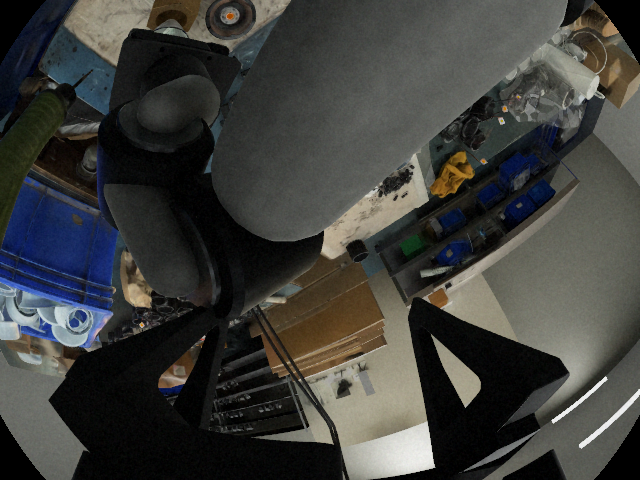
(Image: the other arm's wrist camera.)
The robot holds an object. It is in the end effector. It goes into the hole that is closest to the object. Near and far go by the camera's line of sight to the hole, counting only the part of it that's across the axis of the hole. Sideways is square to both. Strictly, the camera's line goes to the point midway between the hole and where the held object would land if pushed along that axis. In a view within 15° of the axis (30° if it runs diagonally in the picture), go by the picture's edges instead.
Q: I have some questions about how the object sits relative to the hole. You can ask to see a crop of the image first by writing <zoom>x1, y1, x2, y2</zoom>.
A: <zoom>120, 0, 220, 100</zoom>
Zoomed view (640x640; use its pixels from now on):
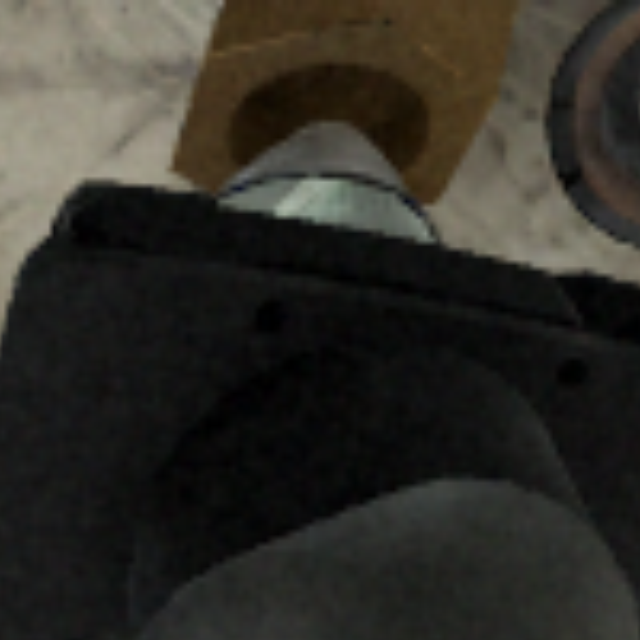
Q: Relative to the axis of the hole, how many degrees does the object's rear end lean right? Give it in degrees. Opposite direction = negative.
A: 0
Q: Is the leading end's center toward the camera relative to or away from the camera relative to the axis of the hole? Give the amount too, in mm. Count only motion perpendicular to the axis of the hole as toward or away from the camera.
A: Away, 1.6 mm
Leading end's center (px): (327, 147)
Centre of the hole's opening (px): (327, 133)
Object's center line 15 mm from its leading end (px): (314, 203)
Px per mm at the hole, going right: 5.5
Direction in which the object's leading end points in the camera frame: [-0.10, -0.99, -0.09]
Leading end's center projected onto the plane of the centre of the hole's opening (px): (329, 138)
